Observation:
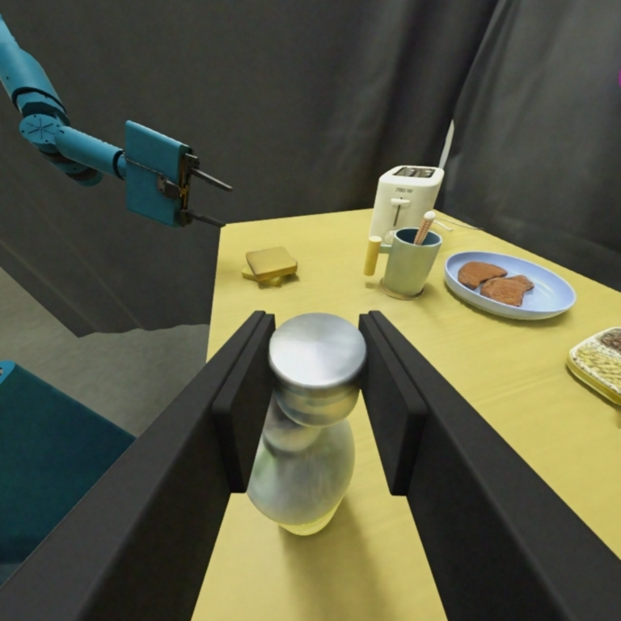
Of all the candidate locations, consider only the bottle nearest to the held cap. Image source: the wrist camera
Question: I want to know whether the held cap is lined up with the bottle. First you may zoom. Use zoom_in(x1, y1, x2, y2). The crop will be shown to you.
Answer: zoom_in(190, 280, 440, 530)
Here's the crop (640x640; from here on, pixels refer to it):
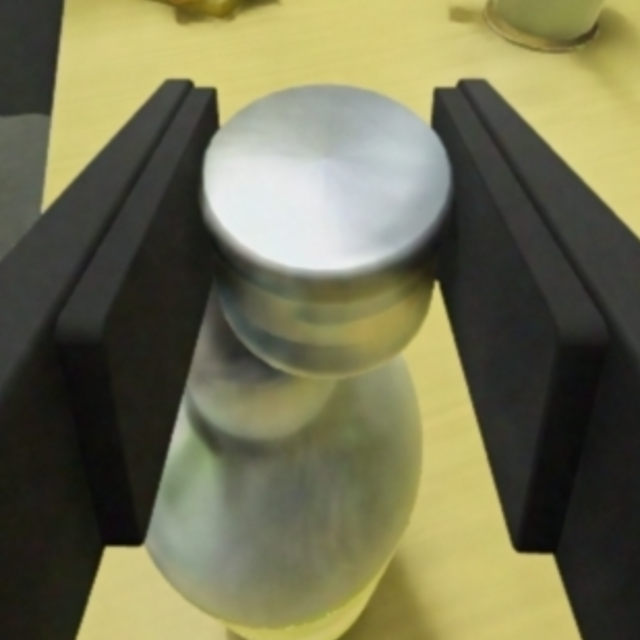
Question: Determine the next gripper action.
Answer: Tilt the held cap's top 4.2 deg nearer to the camera, pivoting on its bottom. Shift the held cap 10.5 mm to the left and 2.6 mm further from the camera. Then guide it straight on.
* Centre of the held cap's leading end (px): (325, 272)
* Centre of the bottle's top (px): (252, 289)
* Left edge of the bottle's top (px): (159, 300)
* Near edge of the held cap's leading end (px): (341, 383)
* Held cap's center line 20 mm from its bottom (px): (325, 172)
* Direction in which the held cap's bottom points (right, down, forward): [0.02, 0.79, 0.61]
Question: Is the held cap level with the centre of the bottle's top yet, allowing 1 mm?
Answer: No
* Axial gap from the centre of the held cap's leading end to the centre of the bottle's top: 7.7 mm
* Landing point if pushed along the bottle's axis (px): (324, 298)
